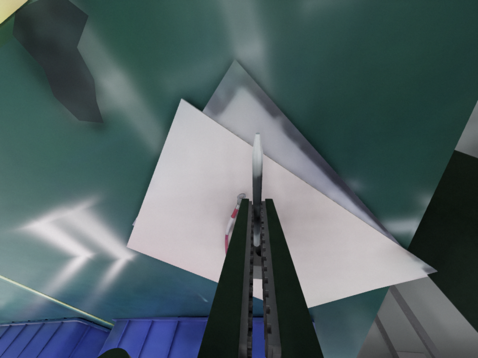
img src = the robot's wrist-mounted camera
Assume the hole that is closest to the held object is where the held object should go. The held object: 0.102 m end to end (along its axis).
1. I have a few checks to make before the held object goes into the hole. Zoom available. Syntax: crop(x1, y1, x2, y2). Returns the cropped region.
crop(200, 190, 300, 290)
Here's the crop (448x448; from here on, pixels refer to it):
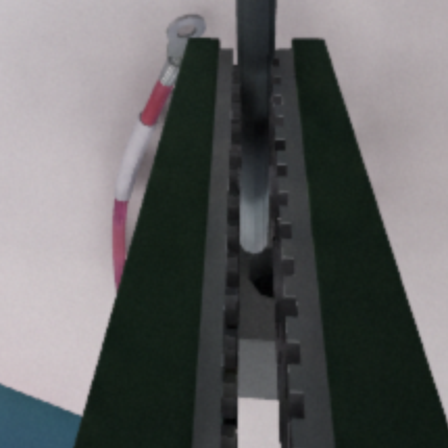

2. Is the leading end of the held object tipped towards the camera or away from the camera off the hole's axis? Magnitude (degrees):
7.3° away

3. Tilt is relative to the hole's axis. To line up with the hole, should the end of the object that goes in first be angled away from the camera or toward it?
toward

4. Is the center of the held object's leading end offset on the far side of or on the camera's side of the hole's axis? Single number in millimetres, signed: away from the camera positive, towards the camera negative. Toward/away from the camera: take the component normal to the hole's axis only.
0.2
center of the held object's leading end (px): x=253, y=242
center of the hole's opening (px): x=276, y=272
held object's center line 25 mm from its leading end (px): x=254, y=173
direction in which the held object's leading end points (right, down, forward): [0.07, 0.76, 0.65]
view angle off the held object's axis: 25.8°
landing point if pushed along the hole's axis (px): x=252, y=268
